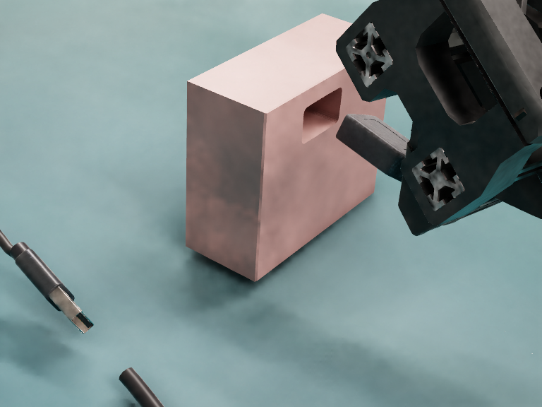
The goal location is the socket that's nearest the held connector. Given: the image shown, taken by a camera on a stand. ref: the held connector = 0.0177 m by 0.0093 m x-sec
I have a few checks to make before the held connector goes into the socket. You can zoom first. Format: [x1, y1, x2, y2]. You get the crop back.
[250, 0, 470, 220]
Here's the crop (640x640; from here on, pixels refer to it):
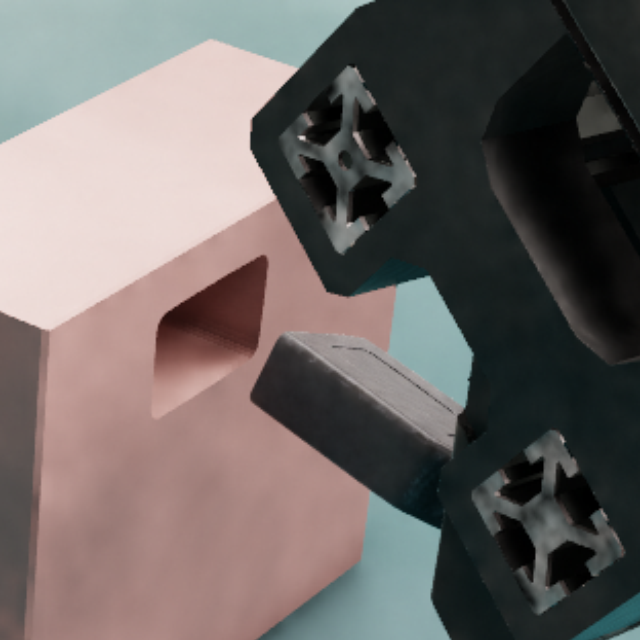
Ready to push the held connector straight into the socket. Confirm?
Not yet. Tilt the held connector's rear end 12° toward the top of the picture and 4° further from the camera, pivoting on its leading end. Turn it 22° anticlockwise, as seen from its rear end. Shift the held connector 3.0 mm further from the camera. Then slide it straight in.
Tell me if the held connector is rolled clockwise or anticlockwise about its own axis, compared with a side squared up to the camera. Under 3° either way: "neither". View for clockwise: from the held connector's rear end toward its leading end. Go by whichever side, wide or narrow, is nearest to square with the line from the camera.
anticlockwise
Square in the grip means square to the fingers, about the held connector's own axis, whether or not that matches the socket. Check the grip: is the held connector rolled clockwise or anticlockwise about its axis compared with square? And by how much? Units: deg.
18° clockwise
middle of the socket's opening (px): [210, 336]
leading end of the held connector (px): [305, 367]
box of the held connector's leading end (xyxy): [241, 326, 366, 405]
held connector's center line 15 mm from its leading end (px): [402, 437]
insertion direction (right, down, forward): [-0.80, -0.37, 0.48]
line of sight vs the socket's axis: 62°
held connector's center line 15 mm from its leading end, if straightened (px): [420, 413]
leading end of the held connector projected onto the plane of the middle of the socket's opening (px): [200, 325]
